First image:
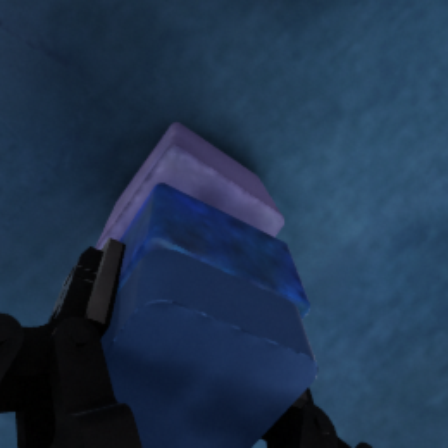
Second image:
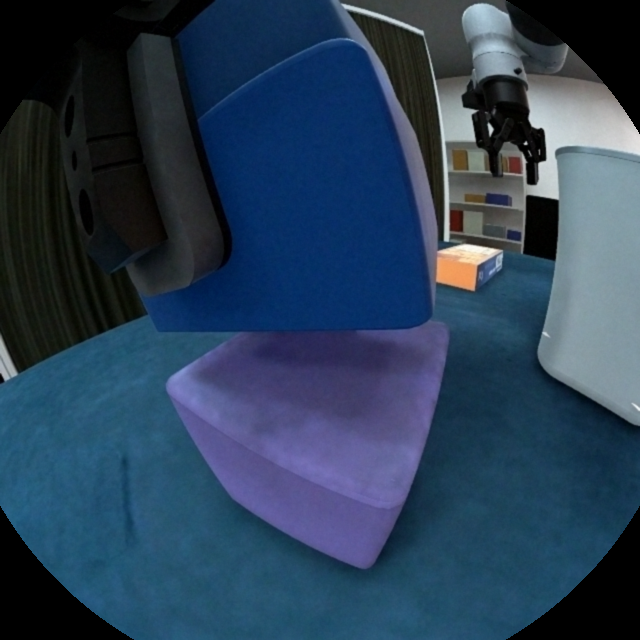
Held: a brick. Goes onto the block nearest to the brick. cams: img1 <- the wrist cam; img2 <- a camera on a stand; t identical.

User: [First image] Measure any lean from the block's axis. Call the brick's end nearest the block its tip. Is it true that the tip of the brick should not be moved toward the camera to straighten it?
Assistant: Yes
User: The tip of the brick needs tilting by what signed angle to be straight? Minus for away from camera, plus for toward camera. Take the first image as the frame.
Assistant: -11°
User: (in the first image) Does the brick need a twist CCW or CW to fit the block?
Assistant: It needs a 4° twist CW.
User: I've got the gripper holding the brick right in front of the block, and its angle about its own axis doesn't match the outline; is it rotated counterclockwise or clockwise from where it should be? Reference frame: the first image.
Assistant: It's rotated 4° counterclockwise from where it should be.
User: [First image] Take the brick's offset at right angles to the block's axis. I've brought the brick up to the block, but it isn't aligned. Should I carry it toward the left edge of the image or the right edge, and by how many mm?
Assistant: The right edge, 1.2 mm
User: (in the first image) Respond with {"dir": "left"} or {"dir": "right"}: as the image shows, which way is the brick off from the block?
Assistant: {"dir": "left"}
